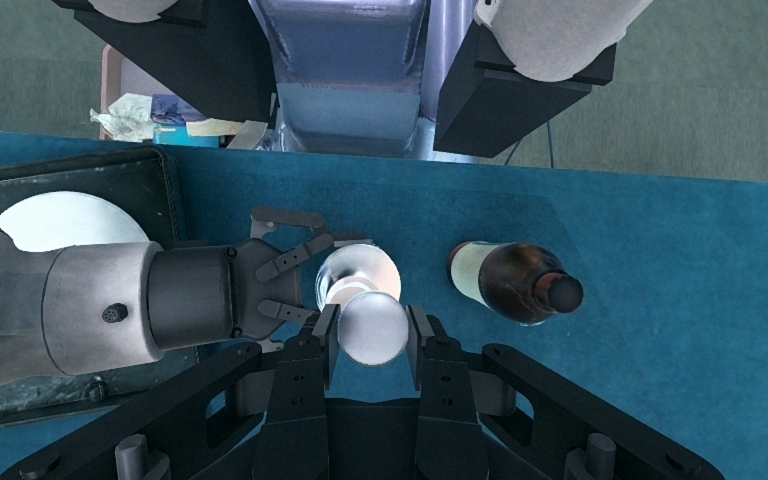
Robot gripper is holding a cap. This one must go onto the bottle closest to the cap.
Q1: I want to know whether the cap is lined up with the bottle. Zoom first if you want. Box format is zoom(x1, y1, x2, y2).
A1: zoom(280, 190, 460, 370)
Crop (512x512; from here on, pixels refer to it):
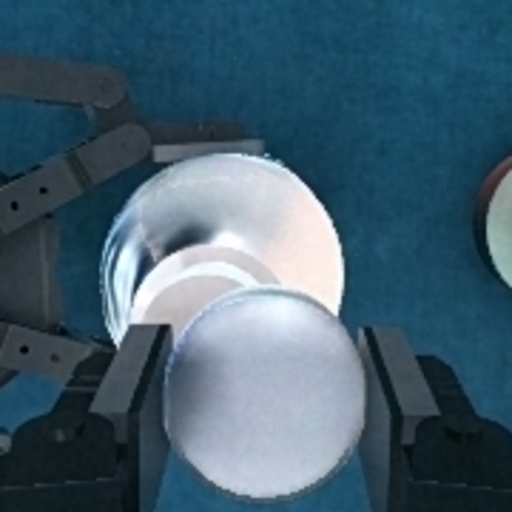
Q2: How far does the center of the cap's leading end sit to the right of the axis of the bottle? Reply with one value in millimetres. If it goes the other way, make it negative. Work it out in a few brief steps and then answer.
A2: Leading end at (265, 374), bottle at (206, 344)
Gap along the axis ≈ 3.3 mm
Pushed straight on, it lands at (264, 369)
Its miss has a component of 58.0 px to the right
Scale that way ≈ 5.56 px/mm
Offset = 58.0 / 5.56 = 10.4 mm
Answer: 10.4
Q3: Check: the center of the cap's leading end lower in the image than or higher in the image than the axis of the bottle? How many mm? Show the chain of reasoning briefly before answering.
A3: Leading end at (265, 374), bottle at (206, 344)
Gap along the axis ≈ 3.3 mm
Pushed straight on, it lands at (264, 369)
Its miss has a component of 25.5 px toward the bottom of the picture
Scale that way ≈ 5.55 px/mm
Offset = 25.5 / 5.55 = 4.6 mm
Answer: 4.6 mm lower
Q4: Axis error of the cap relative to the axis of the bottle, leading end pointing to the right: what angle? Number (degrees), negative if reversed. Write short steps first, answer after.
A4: Leading end at (265, 374)
10 mm back along its center line: (264, 390)
If it were straight, that would be at (265, 389)
The difference has a component of 0.6 px to the left
At about 6.04 px/mm, that's 0.6 / 6.04 = 0.1 mm
Its tail end leans asin(0.1 / 10) = 1° that way, so its leading end points to the right
Answer: 1
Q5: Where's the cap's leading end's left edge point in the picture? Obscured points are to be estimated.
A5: (173, 374)
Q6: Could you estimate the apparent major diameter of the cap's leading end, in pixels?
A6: 184
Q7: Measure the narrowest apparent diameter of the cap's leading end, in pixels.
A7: 181
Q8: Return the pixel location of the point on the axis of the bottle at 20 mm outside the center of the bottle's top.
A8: (199, 372)
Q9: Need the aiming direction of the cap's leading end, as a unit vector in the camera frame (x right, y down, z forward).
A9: [-0.03, -0.01, 1.00]
